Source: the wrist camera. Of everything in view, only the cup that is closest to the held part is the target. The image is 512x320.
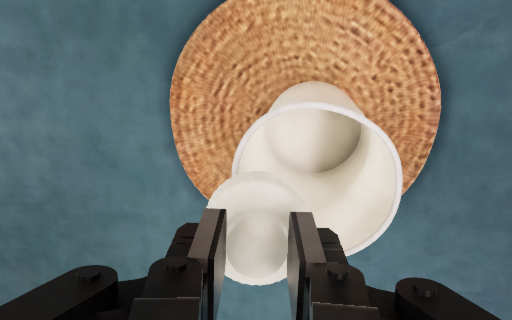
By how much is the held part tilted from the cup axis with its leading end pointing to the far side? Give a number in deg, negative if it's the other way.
11

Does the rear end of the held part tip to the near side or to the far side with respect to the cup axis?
near side

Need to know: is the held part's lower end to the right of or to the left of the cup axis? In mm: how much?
left, 22 mm

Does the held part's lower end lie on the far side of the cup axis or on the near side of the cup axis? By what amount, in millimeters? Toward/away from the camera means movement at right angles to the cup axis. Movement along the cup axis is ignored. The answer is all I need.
0 mm

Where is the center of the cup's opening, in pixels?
(314, 186)

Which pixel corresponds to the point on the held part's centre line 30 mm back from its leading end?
(256, 252)

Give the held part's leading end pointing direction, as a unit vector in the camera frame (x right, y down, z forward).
[0.01, -0.18, 0.98]

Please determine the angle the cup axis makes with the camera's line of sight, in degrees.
24°

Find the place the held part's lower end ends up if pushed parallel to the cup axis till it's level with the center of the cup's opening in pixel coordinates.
(263, 183)
